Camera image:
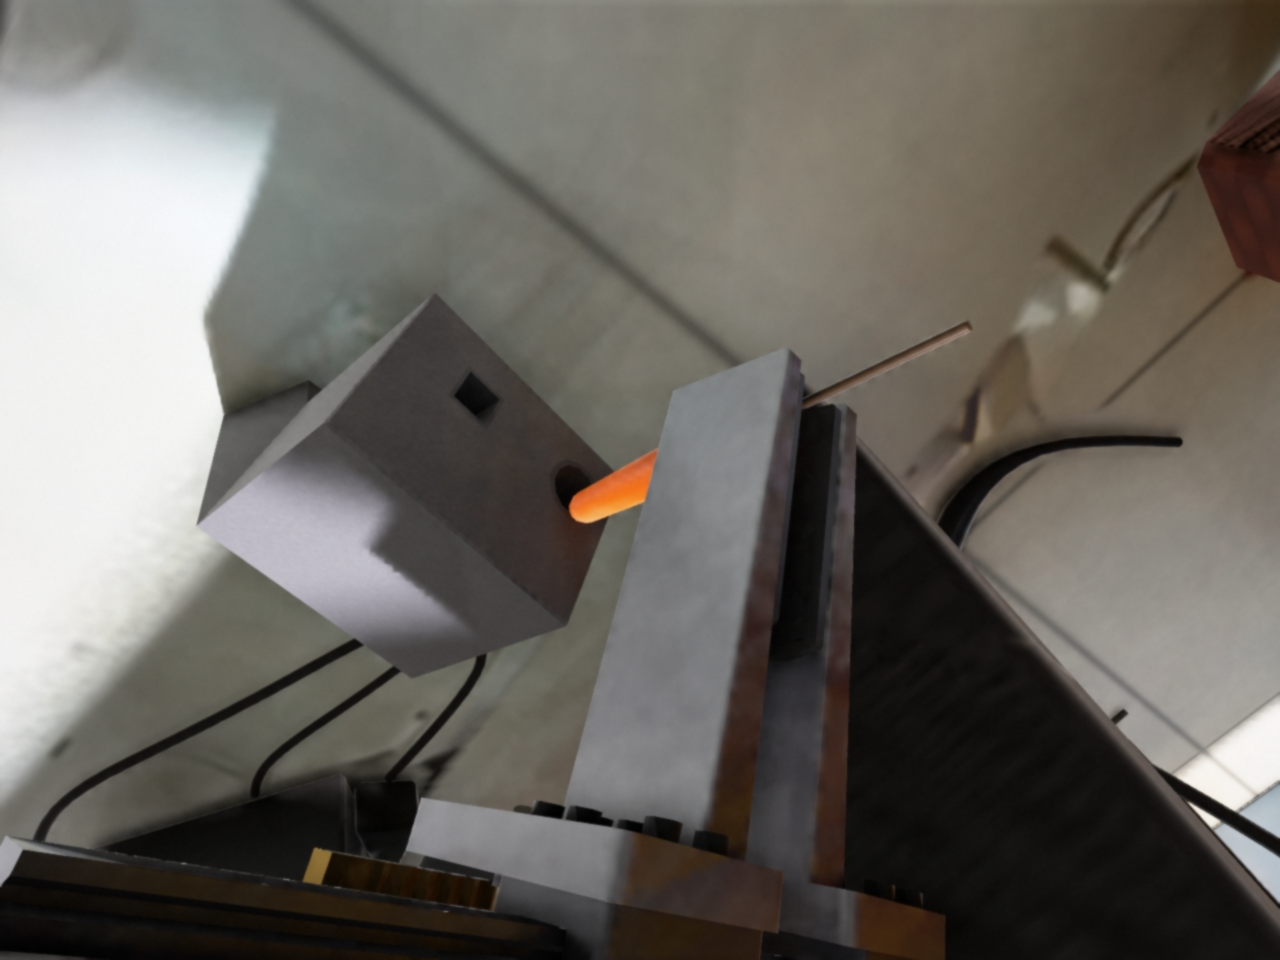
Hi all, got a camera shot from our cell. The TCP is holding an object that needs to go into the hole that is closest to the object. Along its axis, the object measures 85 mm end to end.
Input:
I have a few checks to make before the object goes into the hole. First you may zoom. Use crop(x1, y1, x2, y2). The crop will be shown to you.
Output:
crop(510, 430, 670, 590)
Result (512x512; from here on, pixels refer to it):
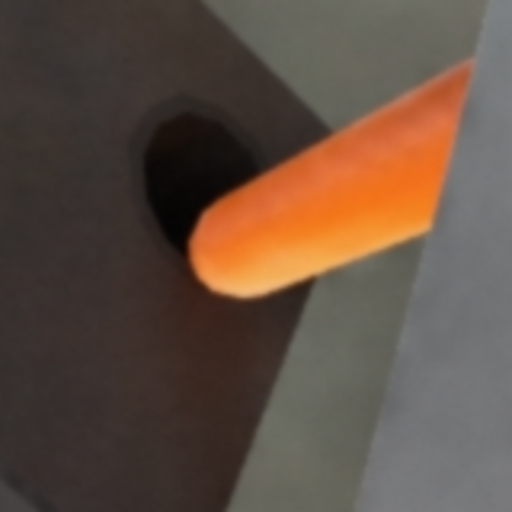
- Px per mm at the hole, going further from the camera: 9.7
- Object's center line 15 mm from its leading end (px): (379, 182)
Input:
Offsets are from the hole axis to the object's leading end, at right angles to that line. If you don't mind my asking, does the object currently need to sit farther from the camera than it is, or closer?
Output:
farther
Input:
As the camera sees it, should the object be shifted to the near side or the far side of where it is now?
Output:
the far side
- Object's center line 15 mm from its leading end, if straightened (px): (378, 182)
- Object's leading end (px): (216, 258)
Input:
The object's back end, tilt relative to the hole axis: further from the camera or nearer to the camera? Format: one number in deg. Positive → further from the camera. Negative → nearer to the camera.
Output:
0.5
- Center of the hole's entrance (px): (209, 195)
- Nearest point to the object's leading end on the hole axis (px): (227, 186)
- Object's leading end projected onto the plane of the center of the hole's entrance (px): (198, 266)
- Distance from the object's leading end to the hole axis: 5.8 mm
